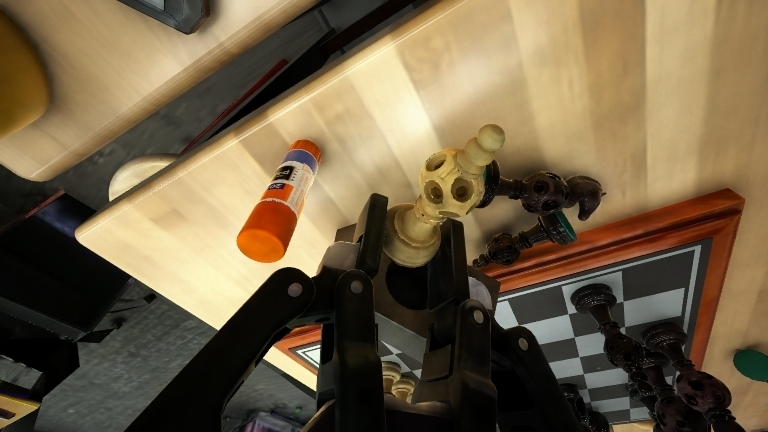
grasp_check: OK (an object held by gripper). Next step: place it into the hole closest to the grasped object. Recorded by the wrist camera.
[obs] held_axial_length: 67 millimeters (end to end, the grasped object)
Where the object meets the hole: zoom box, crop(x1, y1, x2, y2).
crop(220, 70, 540, 390)
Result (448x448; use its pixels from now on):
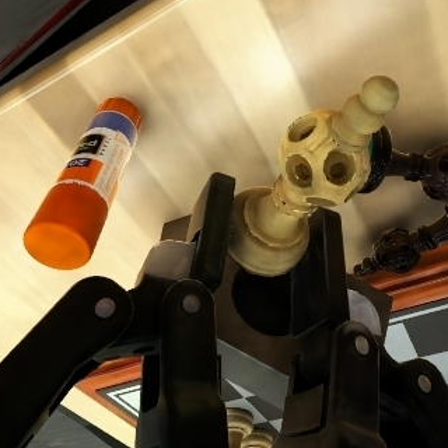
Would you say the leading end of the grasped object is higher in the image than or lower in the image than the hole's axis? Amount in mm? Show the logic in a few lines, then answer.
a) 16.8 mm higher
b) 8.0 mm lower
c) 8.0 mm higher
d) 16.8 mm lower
Leading end at (260, 234), hole at (272, 294)
Gap along the axis ≈ 27.8 mm
Pushed straight in, it lands at (237, 270)
Its miss has a component of 20.0 px toward the top of the picture
Scale that way ≈ 2.51 px/mm
Offset = 20.0 / 2.51 = 8.0 mm
So: c
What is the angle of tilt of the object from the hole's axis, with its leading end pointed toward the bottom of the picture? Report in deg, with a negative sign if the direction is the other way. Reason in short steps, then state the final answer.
Leading end at (260, 234)
50 mm back along its center line: (339, 135)
If it were straight, that would be at (326, 127)
The difference has a component of 6.1 px toward the bottom of the picture
At about 3.31 px/mm, that's 6.1 / 3.31 = 1.8 mm
Its back end leans asin(1.8 / 50) = 2° that way, so its leading end points toward the top of the picture
So: -2
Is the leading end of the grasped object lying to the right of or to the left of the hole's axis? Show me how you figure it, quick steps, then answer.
Leading end at (260, 234), hole at (272, 294)
Gap along the axis ≈ 27.8 mm
Pushed straight in, it lands at (237, 270)
Its miss has a component of 33.6 px to the left
Scale that way ≈ 2.59 px/mm
Offset = 33.6 / 2.59 = 13.0 mm
So: Left
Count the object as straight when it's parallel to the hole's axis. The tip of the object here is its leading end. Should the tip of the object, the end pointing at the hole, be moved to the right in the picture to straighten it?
Yes
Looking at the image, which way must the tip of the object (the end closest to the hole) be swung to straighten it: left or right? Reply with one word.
right
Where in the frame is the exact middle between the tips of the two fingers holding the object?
(266, 206)
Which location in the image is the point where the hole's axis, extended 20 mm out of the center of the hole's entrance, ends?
(291, 271)
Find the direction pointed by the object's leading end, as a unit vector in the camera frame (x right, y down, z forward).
[-0.30, 0.50, 0.81]
